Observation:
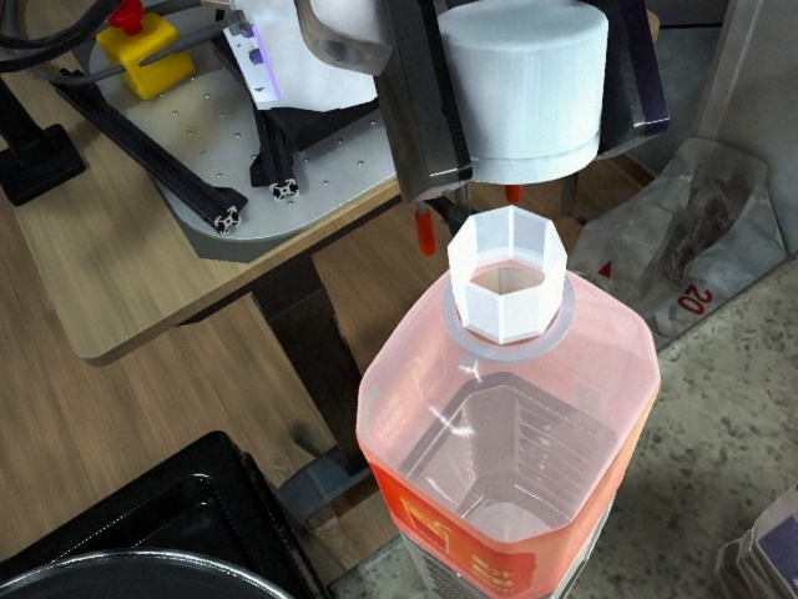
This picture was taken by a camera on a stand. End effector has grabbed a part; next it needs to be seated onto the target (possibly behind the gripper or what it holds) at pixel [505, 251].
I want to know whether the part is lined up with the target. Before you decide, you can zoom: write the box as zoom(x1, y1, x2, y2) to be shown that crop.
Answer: zoom(270, 0, 760, 490)
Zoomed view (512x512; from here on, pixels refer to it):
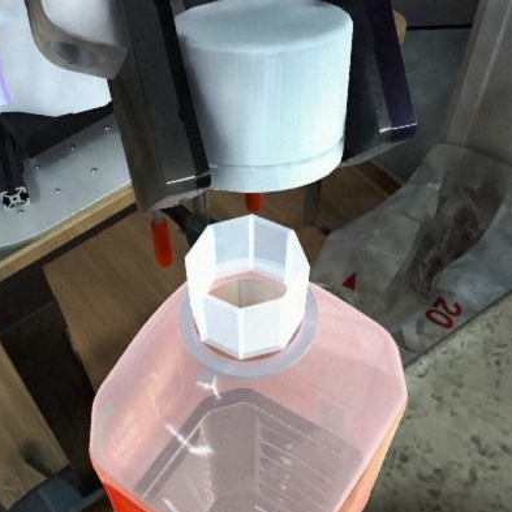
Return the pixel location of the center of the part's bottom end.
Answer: [252, 152]
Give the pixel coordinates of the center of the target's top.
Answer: [245, 262]
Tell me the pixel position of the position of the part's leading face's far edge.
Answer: [251, 118]
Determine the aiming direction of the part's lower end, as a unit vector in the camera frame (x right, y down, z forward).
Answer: [0.07, 0.80, 0.59]
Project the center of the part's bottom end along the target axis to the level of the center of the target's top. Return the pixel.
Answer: [251, 256]
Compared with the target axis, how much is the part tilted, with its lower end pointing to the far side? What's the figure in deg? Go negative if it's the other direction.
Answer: -21
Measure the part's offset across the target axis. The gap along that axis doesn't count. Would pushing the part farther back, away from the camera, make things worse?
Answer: Yes
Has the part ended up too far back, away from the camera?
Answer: Yes
